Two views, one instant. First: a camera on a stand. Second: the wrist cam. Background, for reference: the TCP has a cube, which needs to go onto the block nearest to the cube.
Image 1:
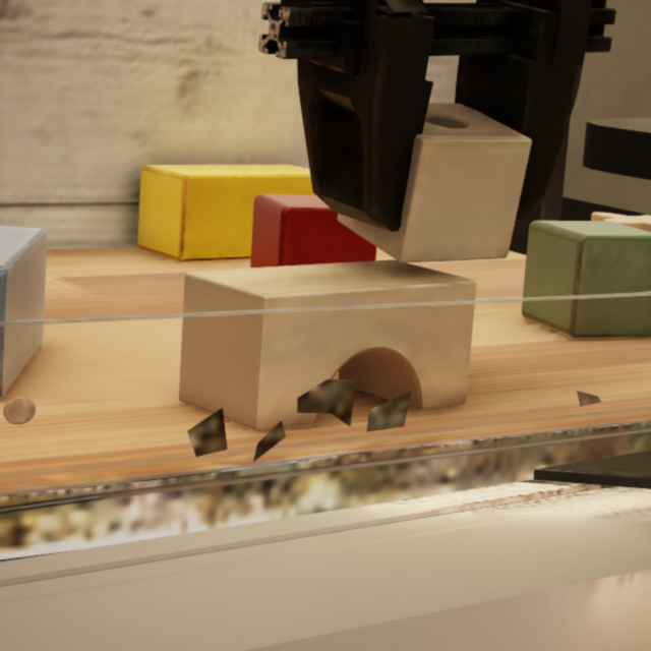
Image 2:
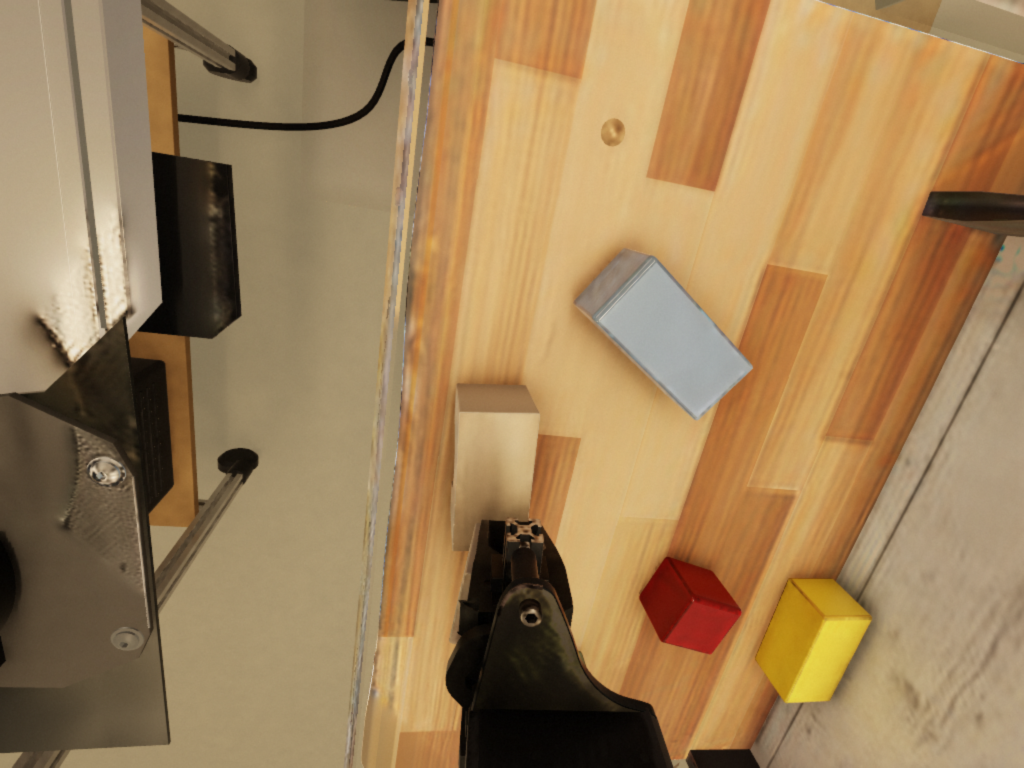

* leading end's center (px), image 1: (421, 240)
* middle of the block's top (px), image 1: (334, 275)
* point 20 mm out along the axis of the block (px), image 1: (340, 185)
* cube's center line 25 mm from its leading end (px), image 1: (440, 137)
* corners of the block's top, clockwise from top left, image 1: (182, 271), (393, 258), (480, 280), (265, 295)
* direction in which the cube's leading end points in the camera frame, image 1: [-0.15, 0.92, 0.35]
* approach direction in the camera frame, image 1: [-0.07, 0.98, 0.19]
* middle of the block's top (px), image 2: (494, 486)
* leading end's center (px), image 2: (504, 561)
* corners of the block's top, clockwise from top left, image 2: (458, 411), (541, 413), (525, 550), (451, 553)
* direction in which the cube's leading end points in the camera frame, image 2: [0.04, -0.31, 0.95]
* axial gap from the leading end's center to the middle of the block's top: 6.0 mm
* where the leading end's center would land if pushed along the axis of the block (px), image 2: (502, 551)
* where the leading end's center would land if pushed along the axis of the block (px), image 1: (419, 265)
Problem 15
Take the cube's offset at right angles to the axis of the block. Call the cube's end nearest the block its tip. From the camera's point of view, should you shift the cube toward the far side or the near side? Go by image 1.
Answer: The near side
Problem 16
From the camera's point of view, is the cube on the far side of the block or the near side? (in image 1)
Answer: The far side
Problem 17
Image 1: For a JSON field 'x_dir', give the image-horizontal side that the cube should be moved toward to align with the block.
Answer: left
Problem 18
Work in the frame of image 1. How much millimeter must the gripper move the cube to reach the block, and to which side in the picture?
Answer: 19.1 mm to the left
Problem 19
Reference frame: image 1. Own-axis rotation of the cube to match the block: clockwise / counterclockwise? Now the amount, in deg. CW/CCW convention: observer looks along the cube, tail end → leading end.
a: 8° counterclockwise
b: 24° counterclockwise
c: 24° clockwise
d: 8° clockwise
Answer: a
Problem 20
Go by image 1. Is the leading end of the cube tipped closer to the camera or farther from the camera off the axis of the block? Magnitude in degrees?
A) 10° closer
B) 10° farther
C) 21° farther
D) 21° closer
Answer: B
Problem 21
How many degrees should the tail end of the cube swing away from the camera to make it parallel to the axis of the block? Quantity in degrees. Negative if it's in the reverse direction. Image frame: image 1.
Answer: 10
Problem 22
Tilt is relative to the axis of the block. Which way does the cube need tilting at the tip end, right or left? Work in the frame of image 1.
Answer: Right
